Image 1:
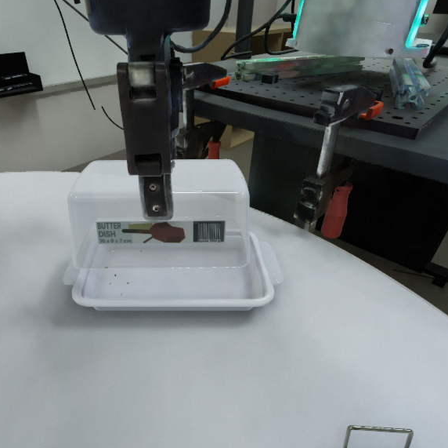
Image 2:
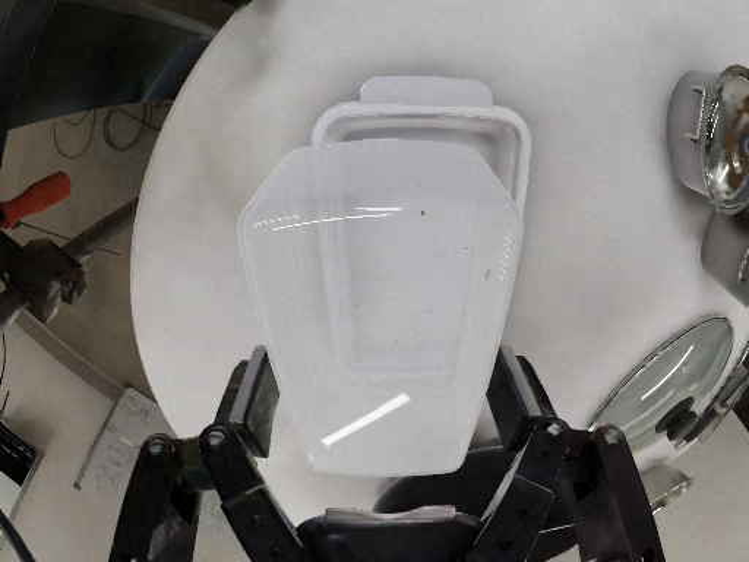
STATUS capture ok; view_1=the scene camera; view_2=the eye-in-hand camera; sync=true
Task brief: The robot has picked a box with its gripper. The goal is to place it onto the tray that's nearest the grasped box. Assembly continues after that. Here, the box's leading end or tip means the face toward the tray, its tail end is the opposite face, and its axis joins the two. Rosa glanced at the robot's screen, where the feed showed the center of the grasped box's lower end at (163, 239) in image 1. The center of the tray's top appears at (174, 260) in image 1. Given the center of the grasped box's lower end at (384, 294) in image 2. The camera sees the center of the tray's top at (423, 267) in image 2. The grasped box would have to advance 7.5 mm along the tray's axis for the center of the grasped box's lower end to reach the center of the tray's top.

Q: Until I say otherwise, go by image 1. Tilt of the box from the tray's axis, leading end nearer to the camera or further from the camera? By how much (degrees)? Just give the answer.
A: nearer, 4°

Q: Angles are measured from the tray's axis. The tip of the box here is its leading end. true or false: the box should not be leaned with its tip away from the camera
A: false

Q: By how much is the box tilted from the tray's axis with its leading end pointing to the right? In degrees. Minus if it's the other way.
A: 0

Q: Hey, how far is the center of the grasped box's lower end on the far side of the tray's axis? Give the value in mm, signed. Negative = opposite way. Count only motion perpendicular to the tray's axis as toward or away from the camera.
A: 20.5

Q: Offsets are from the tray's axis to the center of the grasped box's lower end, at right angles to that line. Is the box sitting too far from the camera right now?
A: Yes

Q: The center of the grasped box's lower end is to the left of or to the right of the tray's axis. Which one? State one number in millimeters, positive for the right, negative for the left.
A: -9.0

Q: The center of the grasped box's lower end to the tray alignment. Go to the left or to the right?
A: right

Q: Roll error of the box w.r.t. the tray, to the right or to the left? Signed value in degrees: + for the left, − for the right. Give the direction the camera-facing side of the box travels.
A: 0
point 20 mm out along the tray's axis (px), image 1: (173, 241)
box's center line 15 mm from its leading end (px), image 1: (162, 225)
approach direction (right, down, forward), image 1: [0.00, 0.83, 0.56]
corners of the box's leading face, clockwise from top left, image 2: (276, 144), (486, 140), (454, 391), (317, 392)
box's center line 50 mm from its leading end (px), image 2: (382, 368)
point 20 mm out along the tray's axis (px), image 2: (430, 289)
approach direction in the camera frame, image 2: [-0.03, -0.51, 0.86]
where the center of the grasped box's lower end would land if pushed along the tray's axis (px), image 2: (383, 286)
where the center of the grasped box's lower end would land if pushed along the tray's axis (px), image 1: (163, 246)

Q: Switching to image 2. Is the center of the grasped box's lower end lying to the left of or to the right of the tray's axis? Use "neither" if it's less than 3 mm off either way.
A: left
